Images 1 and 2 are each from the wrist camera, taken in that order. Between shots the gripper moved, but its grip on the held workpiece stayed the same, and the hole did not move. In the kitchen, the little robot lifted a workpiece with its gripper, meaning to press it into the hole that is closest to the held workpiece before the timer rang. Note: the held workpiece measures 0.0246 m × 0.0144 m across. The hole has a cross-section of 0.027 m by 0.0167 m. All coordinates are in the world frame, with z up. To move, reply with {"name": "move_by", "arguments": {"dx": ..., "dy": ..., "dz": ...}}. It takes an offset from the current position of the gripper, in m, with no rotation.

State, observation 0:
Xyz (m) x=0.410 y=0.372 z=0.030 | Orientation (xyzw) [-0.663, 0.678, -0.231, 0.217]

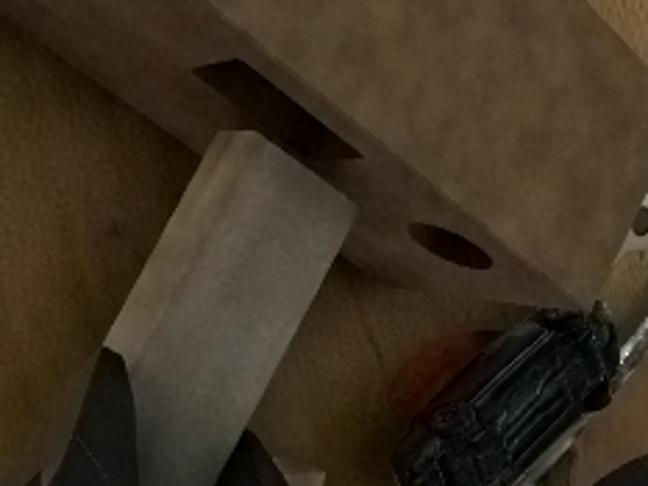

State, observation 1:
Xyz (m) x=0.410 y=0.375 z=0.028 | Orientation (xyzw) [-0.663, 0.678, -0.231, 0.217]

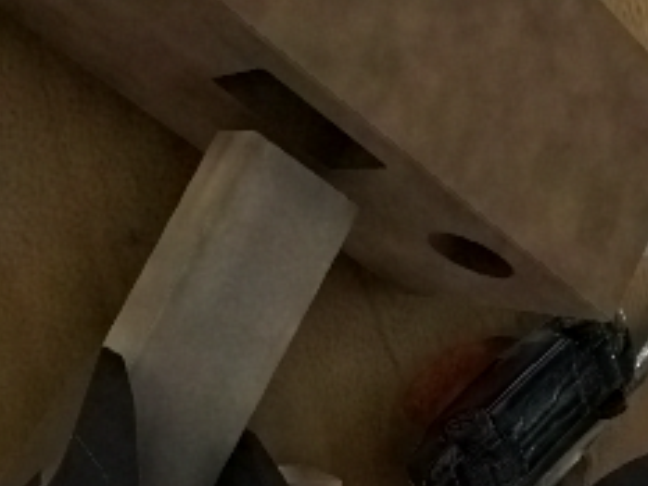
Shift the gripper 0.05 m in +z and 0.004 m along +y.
{"name": "move_by", "arguments": {"dx": 0.000, "dy": 0.004, "dz": 0.050}}
